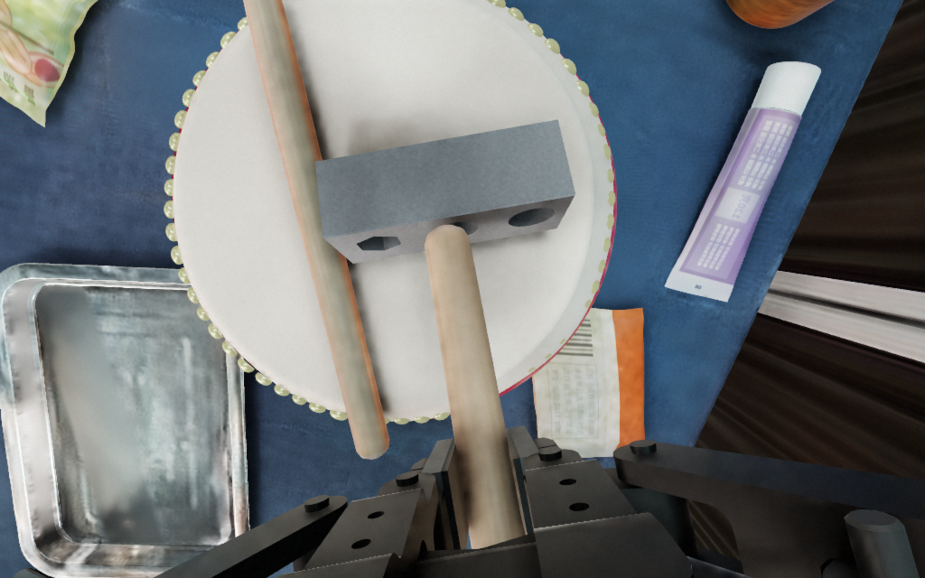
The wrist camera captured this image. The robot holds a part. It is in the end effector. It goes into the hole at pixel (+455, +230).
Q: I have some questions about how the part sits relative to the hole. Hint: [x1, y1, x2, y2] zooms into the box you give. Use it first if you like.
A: [330, 160, 560, 390]
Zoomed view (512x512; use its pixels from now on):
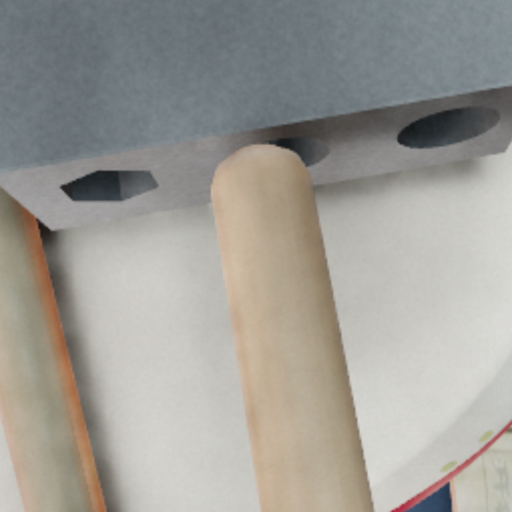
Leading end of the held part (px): (256, 155)
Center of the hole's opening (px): (279, 157)
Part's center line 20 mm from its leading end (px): (276, 276)
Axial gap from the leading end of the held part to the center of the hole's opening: 3.1 mm
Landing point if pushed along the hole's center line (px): (252, 136)
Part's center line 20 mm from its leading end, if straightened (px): (276, 279)
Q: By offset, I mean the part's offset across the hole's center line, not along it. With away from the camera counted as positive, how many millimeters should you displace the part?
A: 11.8 mm
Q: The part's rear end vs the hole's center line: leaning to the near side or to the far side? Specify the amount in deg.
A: 5° to the near side
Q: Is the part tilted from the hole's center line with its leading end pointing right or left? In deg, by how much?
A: 0°
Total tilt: 5°
